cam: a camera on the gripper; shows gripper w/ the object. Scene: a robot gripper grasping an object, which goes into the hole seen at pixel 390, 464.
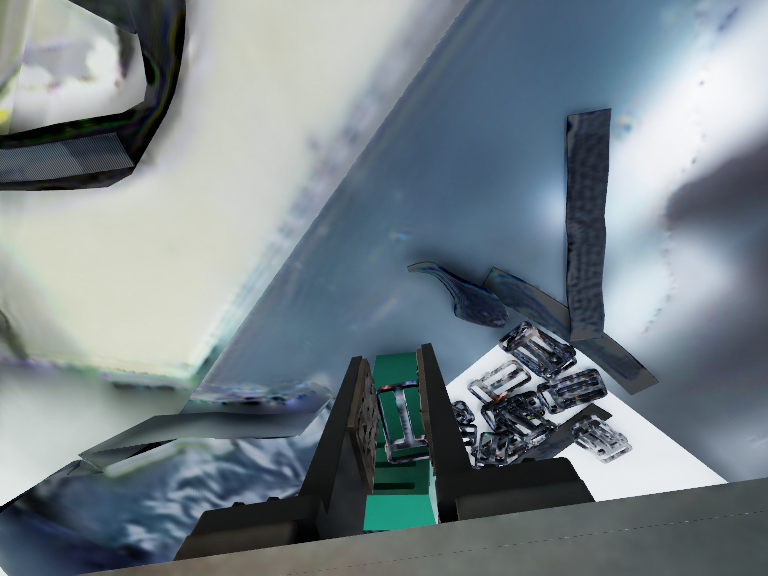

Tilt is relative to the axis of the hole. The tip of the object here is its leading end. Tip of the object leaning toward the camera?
Yes
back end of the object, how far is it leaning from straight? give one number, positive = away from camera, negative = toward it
+13°
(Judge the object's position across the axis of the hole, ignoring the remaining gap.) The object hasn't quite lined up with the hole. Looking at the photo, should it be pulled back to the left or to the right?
It should be pulled back to the left.
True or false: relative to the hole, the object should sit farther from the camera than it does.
True
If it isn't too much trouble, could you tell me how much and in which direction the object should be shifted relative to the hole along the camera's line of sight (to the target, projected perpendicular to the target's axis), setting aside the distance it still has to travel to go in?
5.3 mm away from the camera
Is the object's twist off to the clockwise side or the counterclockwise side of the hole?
counterclockwise
